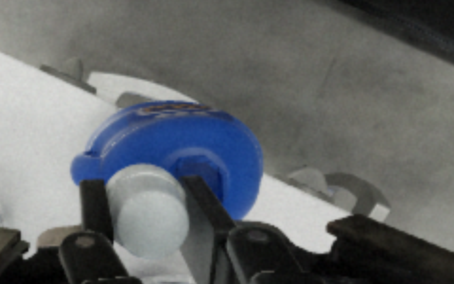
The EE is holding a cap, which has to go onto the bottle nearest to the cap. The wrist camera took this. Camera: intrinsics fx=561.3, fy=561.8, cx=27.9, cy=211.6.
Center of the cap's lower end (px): x=140, y=204
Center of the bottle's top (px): x=196, y=187
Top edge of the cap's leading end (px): x=143, y=163
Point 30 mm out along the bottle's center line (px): x=213, y=205
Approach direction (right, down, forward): [0.14, -0.20, 0.97]
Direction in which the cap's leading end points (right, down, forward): [0.06, -0.26, 0.96]

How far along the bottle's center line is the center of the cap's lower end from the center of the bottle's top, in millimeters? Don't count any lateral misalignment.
Hard to tell when looking along the axis: probably 6 to 25 mm. A side view would settle it.
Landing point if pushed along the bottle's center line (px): x=139, y=198
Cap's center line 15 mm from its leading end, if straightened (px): x=143, y=214

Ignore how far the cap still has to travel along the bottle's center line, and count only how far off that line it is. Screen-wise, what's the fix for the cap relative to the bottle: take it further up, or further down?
Take it further up on the screen.

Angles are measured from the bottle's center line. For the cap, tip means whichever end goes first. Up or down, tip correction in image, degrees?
Down 4°

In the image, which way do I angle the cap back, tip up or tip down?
Tip down

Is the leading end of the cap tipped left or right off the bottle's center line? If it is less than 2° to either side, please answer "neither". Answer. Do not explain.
Left

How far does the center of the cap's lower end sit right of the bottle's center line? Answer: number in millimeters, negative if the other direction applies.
-18
